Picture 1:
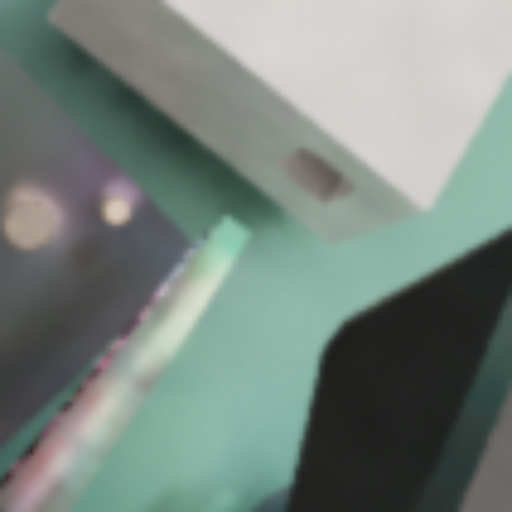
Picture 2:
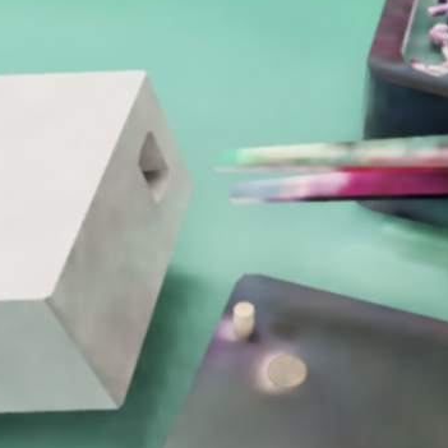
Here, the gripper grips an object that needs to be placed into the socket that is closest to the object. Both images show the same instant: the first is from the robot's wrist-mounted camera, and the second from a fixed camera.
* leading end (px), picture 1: (227, 232)
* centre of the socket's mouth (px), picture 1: (315, 176)
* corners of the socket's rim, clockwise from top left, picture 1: (272, 164), (306, 146), (360, 189), (323, 205)
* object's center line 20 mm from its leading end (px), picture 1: (119, 385)
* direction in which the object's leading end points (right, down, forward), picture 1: [0.57, -0.70, 0.42]
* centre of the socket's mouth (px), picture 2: (154, 167)
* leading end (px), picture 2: (223, 177)
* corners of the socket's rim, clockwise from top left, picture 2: (149, 126), (170, 173), (158, 207), (136, 160)
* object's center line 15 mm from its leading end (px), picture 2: (325, 172)
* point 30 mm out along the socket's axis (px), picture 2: (351, 160)
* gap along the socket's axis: 12 mm
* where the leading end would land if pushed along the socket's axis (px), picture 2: (141, 180)
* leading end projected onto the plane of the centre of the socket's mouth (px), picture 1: (287, 145)
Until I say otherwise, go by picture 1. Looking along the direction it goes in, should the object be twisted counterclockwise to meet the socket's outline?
No.
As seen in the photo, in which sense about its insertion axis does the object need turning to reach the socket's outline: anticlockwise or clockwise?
clockwise
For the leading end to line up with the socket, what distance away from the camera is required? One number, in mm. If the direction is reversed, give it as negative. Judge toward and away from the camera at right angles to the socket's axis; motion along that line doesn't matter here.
+3
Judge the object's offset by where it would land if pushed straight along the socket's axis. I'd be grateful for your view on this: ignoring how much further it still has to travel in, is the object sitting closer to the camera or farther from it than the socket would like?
closer
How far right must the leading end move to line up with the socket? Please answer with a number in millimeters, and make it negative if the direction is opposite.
+4
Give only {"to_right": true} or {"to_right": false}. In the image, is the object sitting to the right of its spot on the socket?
{"to_right": false}
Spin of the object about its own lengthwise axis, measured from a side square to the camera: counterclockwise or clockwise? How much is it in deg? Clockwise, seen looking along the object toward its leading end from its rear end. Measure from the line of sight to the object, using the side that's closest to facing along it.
Hard to tell from this view: somewhere between 23 deg clockwise and 6 deg counterclockwise. I'd look again from closer, or from another side.
